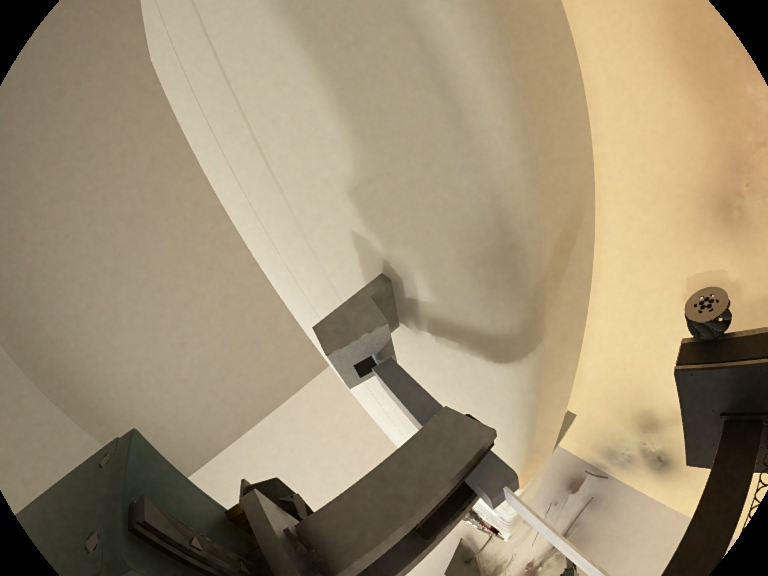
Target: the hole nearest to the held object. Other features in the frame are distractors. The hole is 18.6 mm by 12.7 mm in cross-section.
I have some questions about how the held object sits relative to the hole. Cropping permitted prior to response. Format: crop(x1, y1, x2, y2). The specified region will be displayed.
crop(320, 310, 460, 450)
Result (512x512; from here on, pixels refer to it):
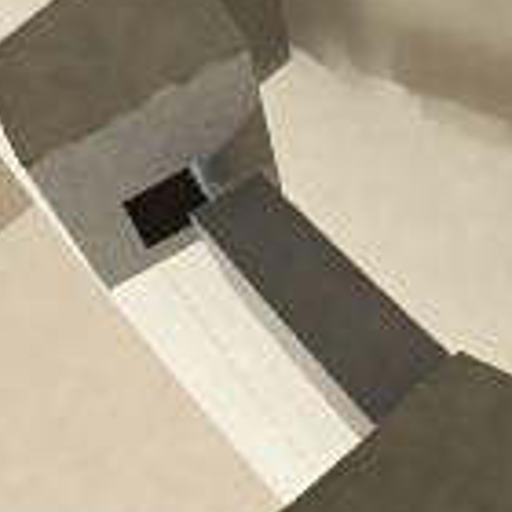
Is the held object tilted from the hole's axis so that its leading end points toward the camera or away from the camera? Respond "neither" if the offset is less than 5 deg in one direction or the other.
away
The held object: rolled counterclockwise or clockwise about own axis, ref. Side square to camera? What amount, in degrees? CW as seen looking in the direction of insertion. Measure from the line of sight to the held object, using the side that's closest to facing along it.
clockwise, 11 deg
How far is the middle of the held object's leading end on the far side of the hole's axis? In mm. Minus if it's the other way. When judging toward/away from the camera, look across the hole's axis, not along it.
5
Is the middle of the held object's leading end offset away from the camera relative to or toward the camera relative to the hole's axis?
away
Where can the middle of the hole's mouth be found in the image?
(171, 207)
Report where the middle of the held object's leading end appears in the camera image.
(235, 221)
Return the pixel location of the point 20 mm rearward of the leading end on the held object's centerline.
(295, 286)
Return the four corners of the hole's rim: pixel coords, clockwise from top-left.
(121, 203), (197, 161), (216, 211), (147, 250)
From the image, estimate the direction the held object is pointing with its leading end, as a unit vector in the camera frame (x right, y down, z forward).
[-0.41, -0.23, 0.88]
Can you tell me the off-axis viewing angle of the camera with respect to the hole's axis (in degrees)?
64 deg
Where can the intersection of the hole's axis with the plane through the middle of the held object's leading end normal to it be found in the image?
(187, 234)
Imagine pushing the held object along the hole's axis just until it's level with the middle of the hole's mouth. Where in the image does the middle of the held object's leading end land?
(219, 195)
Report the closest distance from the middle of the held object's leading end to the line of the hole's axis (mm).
9 mm
